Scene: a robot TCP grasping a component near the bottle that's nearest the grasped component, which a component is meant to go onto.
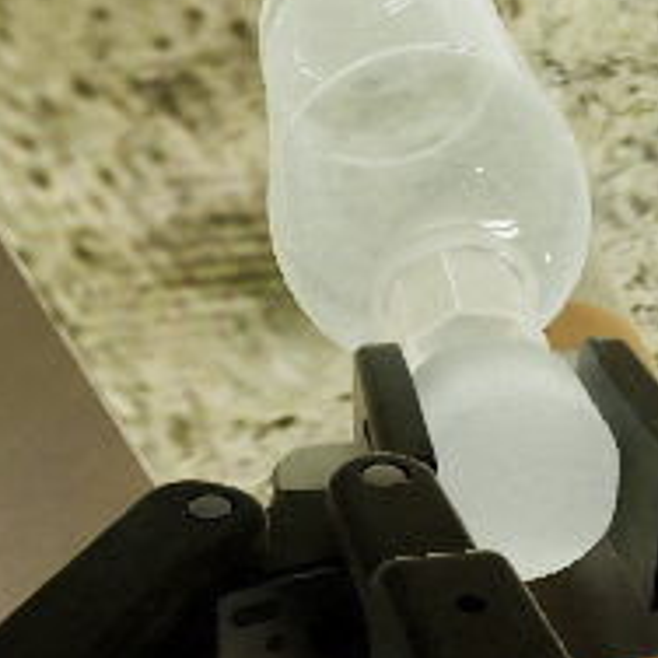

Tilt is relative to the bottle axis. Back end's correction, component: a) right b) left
b
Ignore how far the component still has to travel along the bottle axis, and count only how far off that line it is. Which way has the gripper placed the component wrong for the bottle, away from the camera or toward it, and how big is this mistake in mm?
Away from the camera, 1.9 mm.
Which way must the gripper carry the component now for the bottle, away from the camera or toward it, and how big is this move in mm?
Toward the camera, 1.9 mm.
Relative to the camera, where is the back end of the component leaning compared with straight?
Toward the camera
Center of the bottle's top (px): [473, 367]
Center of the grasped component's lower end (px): [489, 426]
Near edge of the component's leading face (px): [462, 339]
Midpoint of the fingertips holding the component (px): [484, 401]
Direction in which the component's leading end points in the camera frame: [-0.04, -0.32, 0.95]
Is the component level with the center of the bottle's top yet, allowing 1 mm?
No
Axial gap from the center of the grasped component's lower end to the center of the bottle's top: 11.7 mm
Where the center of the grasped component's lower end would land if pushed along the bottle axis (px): [474, 377]
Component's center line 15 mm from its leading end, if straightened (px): [510, 498]
